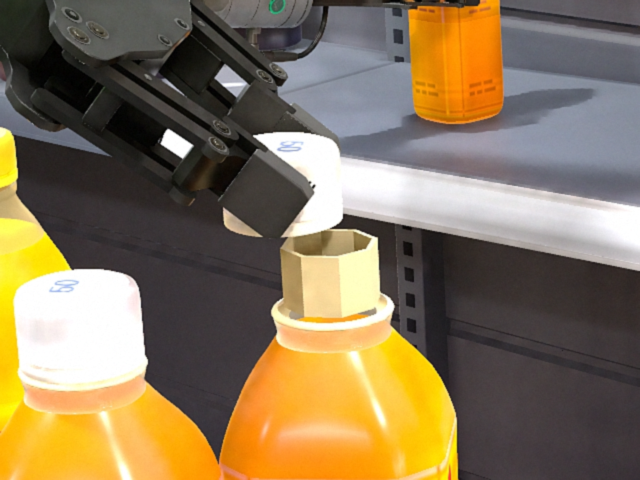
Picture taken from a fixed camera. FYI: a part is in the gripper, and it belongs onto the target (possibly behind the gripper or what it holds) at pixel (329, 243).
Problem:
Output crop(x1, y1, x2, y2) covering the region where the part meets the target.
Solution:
crop(200, 90, 490, 380)
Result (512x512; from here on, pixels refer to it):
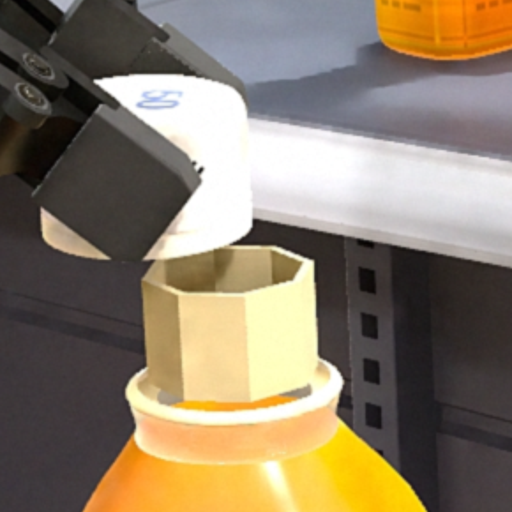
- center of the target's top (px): (227, 270)
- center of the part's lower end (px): (147, 228)
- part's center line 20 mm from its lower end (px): (140, 103)
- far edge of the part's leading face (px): (146, 197)
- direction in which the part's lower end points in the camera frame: [0.05, 0.95, 0.31]
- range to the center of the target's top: 62.5 cm
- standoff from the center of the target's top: 0.006 m
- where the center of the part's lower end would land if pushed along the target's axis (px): (149, 263)
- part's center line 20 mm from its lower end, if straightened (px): (139, 103)
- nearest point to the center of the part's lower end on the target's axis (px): (226, 235)

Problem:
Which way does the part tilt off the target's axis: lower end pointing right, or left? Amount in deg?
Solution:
0°

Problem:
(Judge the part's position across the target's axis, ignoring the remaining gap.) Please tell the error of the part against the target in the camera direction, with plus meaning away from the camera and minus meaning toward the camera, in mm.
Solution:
+6 mm

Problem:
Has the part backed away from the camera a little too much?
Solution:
Yes

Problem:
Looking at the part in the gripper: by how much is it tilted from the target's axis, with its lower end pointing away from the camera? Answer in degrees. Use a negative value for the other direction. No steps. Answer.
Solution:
1
